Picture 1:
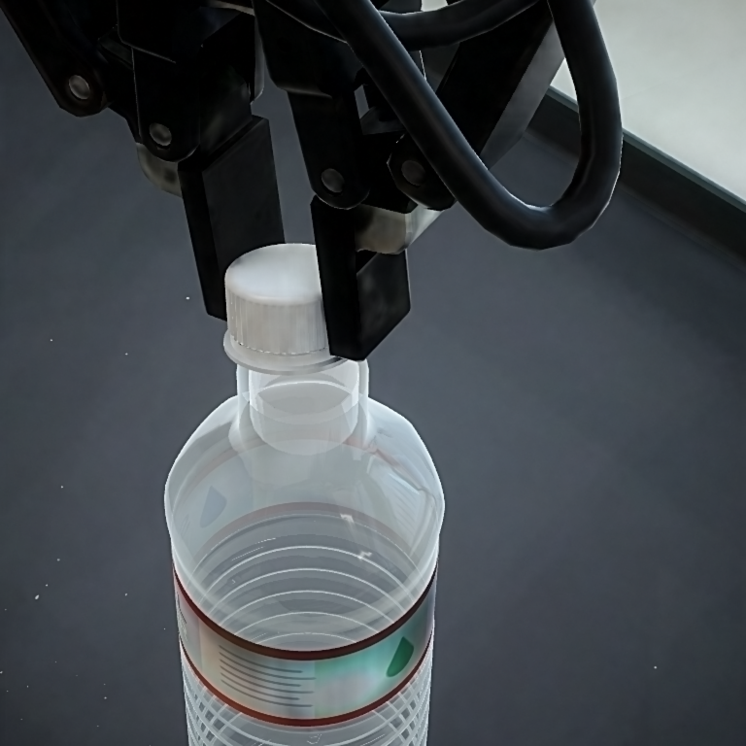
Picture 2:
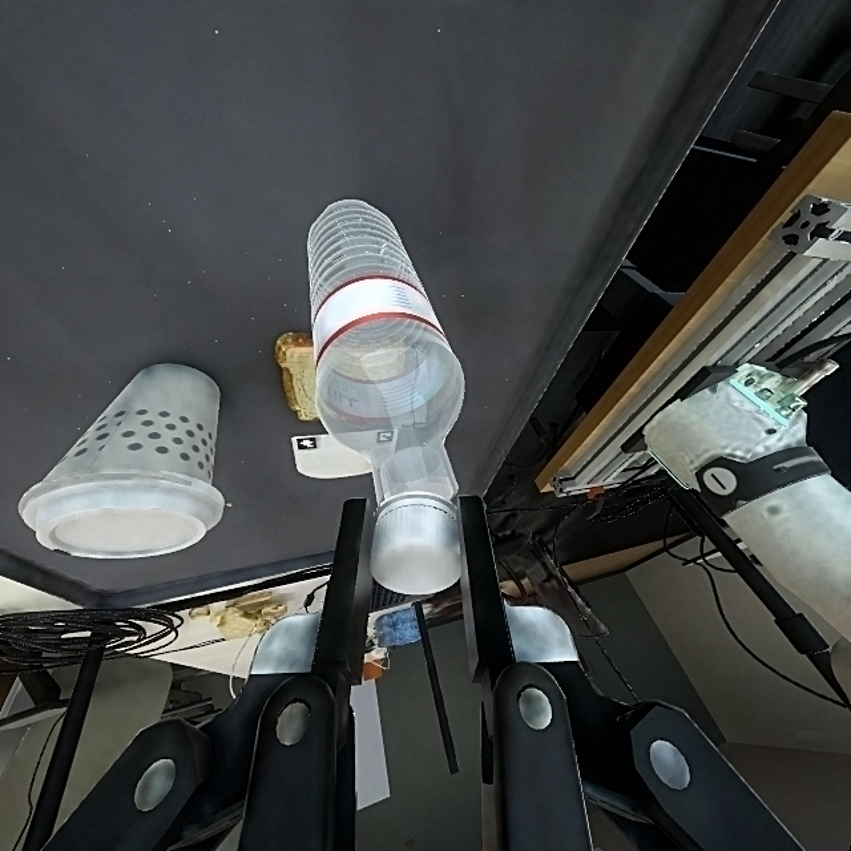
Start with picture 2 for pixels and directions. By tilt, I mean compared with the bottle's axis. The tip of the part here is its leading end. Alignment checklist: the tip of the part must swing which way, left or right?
left

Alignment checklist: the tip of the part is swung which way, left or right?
right

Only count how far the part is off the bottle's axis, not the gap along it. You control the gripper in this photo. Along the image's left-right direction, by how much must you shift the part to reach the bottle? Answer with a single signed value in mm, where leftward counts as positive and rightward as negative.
-2.8 mm

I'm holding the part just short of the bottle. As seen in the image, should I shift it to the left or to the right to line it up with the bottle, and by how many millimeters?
To the right, 2.8 mm

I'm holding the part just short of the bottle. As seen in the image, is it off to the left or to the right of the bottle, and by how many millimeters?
To the left, 2.8 mm

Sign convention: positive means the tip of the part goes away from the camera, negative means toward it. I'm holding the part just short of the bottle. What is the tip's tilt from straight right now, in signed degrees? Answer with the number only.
19

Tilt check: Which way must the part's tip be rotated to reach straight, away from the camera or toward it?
The tip must be rotated 19° toward the camera.
